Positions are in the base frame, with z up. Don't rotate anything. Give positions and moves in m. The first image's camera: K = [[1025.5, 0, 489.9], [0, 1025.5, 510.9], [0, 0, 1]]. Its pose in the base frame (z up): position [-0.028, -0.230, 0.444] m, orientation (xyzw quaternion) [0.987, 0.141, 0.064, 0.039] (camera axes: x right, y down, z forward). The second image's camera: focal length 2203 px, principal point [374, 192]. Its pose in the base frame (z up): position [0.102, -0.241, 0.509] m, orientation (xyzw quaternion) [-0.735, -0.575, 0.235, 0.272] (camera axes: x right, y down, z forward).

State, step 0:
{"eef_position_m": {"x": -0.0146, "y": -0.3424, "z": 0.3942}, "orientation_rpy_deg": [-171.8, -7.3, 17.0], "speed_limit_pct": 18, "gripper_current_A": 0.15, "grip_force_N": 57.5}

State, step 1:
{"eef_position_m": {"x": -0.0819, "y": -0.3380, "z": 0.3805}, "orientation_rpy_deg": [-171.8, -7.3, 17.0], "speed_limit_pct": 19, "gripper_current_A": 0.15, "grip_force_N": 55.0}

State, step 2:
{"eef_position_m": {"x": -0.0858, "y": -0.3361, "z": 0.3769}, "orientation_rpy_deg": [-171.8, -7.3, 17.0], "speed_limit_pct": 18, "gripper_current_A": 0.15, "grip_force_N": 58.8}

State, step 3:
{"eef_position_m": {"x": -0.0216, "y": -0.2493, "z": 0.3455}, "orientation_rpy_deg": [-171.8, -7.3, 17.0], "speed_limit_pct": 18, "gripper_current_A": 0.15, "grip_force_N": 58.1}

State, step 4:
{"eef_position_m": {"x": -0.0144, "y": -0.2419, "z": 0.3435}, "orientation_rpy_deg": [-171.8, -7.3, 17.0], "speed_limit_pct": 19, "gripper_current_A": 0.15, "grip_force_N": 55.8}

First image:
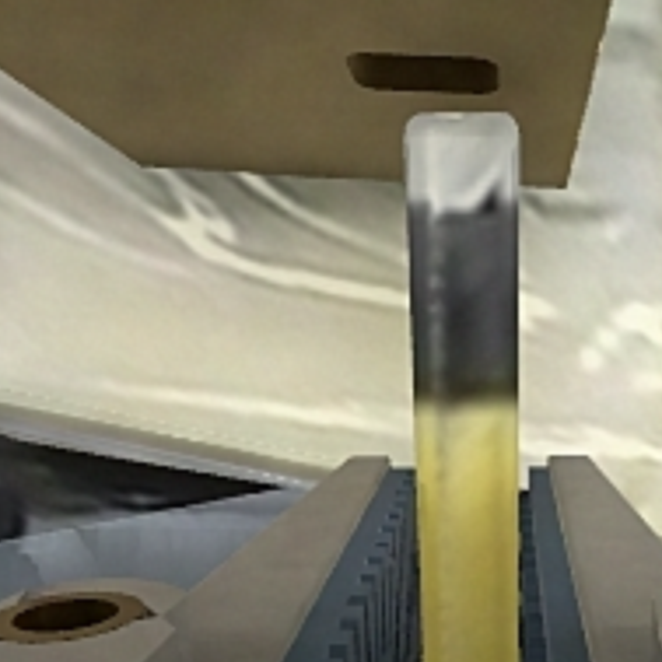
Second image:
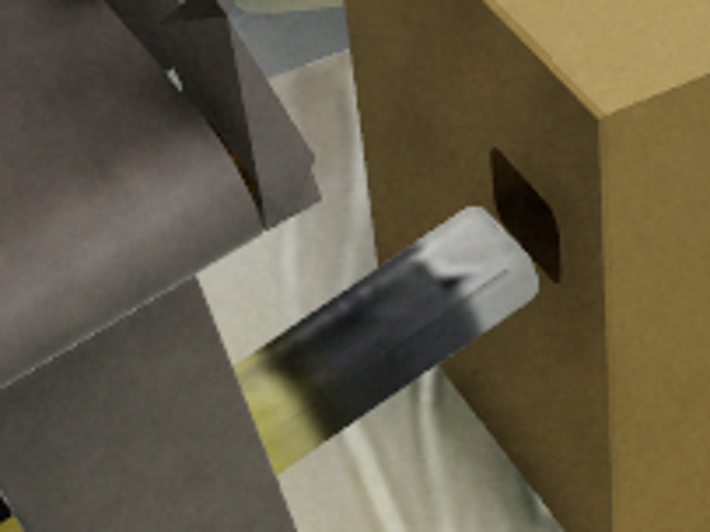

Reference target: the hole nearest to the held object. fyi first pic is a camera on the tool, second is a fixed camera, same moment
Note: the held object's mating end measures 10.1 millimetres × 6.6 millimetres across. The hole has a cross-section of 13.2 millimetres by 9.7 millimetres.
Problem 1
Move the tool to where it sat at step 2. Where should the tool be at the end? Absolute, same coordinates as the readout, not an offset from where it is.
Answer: {"x": -0.0858, "y": -0.3361, "z": 0.3769}
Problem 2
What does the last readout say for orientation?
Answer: [-171.8, -7.3, 17.0]
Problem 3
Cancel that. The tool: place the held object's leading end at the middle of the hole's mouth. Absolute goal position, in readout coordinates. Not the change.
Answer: {"x": -0.0185, "y": -0.2394, "z": 0.3424}
